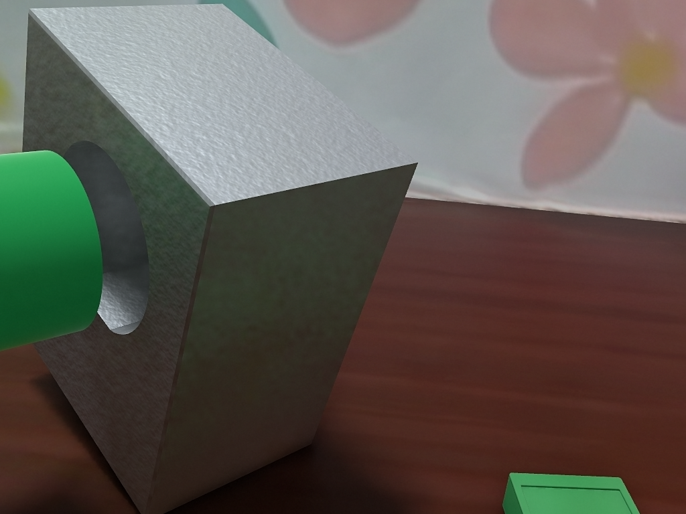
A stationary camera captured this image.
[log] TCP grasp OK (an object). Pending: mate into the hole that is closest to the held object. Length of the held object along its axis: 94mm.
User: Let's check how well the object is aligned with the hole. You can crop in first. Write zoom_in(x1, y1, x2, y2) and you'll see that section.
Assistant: zoom_in(0, 70, 340, 410)
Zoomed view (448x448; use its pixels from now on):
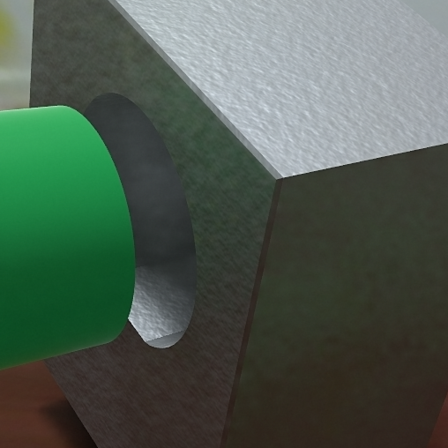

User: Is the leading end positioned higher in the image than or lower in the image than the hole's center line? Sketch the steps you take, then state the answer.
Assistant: Leading end at (77, 226), hole at (131, 222)
Gap along the axis ≈ 10.3 mm
Pushed straight in, it lands at (132, 214)
Its miss has a component of 7.6 px toward the top of the picture
Scale that way ≈ 5.55 px/mm
Offset = 7.6 / 5.55 = 1.4 mm
=> higher

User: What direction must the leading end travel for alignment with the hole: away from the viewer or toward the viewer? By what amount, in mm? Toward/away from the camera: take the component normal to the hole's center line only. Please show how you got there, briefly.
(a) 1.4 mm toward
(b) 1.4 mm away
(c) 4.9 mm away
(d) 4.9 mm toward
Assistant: Leading end at (77, 226), hole at (131, 222)
Gap along the axis ≈ 10.3 mm
Pushed straight in, it lands at (132, 214)
Its miss has a component of 3.1 px toward the viewer
Scale that way ≈ 2.29 px/mm
Offset = 3.1 / 2.29 = 1.4 mm
=> b

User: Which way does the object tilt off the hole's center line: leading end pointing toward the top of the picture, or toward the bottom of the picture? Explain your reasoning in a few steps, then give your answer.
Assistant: Leading end at (77, 226)
10 mm back along its center line: (19, 236)
If it were straight, that would be at (19, 238)
The difference has a component of 2.3 px toward the top of the picture
At about 5.97 px/mm, that's 2.3 / 5.97 = 0.4 mm
Its rear end leans asin(0.4 / 10) = 2° that way, so its leading end points toward the bottom of the picture
=> down

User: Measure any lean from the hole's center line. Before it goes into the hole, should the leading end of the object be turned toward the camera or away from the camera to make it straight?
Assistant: toward

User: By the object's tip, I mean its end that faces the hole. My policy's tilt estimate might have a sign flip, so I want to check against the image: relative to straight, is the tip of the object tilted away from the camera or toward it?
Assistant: The tip is tilted away from the camera.
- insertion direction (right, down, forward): [0.74, -0.22, 0.63]
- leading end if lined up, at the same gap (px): (76, 234)
